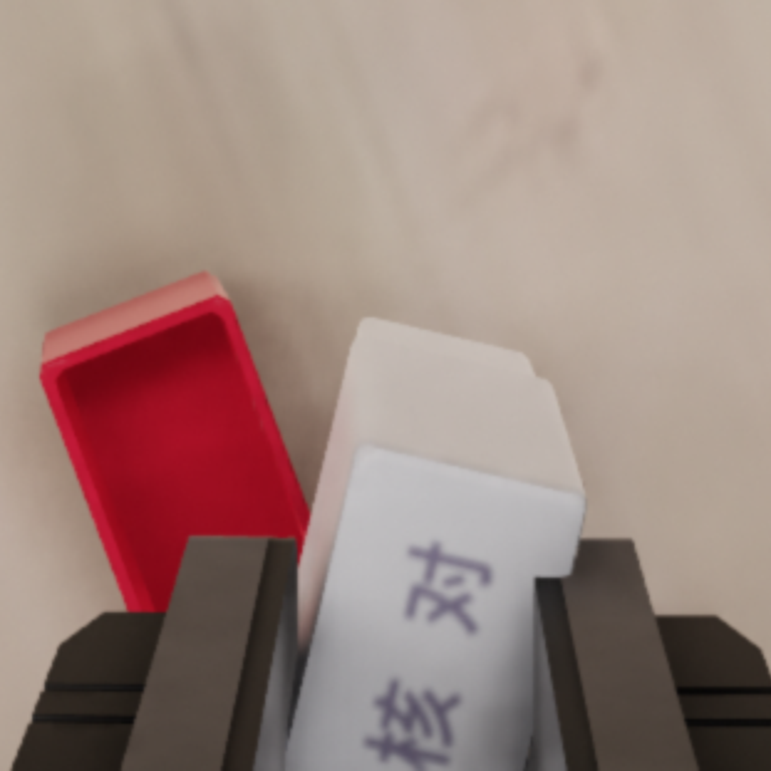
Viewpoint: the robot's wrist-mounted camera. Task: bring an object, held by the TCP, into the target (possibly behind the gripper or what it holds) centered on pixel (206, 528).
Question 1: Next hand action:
Swing the object's tail end 7° right, pivoting on its leading end. Turn it 34° counterclockwise, as seen from its tail end. Move the object 16.3 mm left. Then guide it straight in.
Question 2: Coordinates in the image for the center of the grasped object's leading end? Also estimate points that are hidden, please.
(399, 530)
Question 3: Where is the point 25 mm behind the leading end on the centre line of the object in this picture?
(402, 598)
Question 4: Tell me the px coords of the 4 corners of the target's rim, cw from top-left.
(49, 372), (220, 305), (362, 682), (192, 752)
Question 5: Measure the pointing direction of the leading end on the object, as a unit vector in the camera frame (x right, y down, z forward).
[-0.01, 0.03, 1.00]
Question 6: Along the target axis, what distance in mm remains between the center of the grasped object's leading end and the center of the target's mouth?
Hard to tell from nearly end-on: about 0 to 18 mm. A side view would help.
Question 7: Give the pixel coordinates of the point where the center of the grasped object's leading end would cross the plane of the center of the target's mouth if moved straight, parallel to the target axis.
(393, 521)
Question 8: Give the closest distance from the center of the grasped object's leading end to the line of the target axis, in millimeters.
16.3
